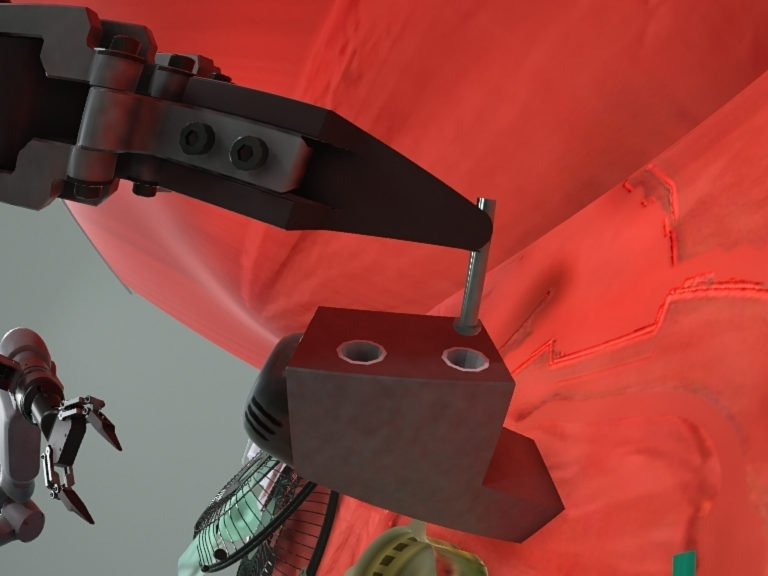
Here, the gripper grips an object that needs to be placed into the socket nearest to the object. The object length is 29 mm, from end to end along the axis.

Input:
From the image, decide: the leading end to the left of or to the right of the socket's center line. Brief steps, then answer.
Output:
Leading end at [466, 332], socket at [465, 358]
Gap along the axis ≈ 8.5 mm
Pushed straight in, it lands at [459, 365]
Its miss has a component of 4.4 px to the left
Scale that way ≈ 4.26 px/mm
Offset = 4.4 / 4.26 = 1.0 mm
So: left
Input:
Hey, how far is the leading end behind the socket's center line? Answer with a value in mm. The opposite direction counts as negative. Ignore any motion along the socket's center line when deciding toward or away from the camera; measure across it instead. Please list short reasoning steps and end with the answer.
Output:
Leading end at [466, 332], socket at [465, 358]
Gap along the axis ≈ 8.5 mm
Pushed straight in, it lands at [459, 365]
Its miss has a component of 8.3 px toward the viewer
Scale that way ≈ 2.05 px/mm
Offset = 8.3 / 2.05 = 4.0 mm
So: -4.0
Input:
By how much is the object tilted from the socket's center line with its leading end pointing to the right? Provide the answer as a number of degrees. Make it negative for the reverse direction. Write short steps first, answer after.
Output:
Leading end at [466, 332]
20 mm back along its center line: [481, 241]
If it were straight, that would be at [481, 241]
The difference has a component of 0.1 px to the right
At about 4.94 px/mm, that's 0.1 / 4.94 = 0.0 mm
Its back end leans asin(0.0 / 20) = 0° that way
So: 0
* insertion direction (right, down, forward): [-0.08, 0.95, 0.31]
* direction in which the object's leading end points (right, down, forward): [-0.08, 0.94, 0.33]
